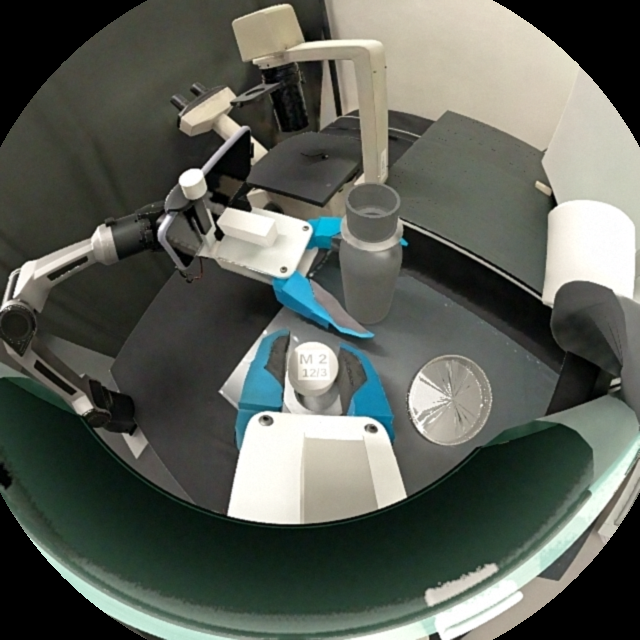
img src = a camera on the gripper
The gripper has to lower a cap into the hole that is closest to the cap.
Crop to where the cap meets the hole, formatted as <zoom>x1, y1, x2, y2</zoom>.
<zoom>250, 330, 360, 440</zoom>
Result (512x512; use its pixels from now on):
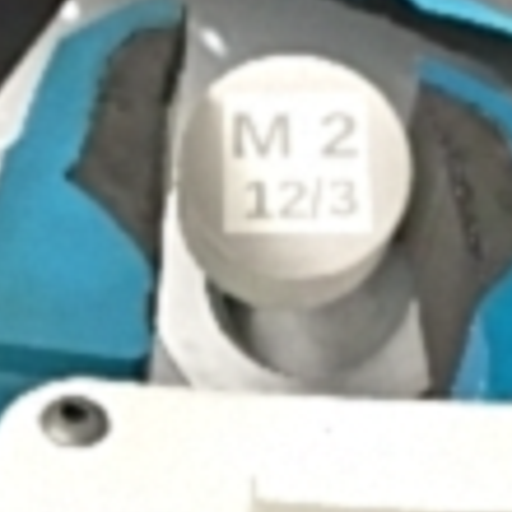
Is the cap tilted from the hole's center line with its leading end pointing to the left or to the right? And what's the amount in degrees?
14 degrees left
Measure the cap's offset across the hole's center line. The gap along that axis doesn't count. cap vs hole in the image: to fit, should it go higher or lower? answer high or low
low
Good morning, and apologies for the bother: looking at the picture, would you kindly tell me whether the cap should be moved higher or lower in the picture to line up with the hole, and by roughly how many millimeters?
Lower, by 11.1 mm
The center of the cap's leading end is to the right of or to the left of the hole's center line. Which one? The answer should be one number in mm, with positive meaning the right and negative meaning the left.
-1.3
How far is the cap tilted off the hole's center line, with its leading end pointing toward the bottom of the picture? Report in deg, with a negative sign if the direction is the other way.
5
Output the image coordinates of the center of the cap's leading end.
(286, 202)
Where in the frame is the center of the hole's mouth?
(308, 270)
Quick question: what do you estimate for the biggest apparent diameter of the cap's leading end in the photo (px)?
219
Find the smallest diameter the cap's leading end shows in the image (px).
209
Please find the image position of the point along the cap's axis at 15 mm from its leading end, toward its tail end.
(291, 181)
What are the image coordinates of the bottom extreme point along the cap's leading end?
(285, 310)
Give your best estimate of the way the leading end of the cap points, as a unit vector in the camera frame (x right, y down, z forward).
[-0.09, 0.44, 0.89]
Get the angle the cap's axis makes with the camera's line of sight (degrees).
15
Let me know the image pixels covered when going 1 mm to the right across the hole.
4.9
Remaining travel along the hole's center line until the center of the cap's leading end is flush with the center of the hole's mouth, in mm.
Can't tell exactly when looking along the axis: roughly 0 to 24 mm. A side view would settle it.
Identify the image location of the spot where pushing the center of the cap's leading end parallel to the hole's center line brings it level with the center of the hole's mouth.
(302, 217)
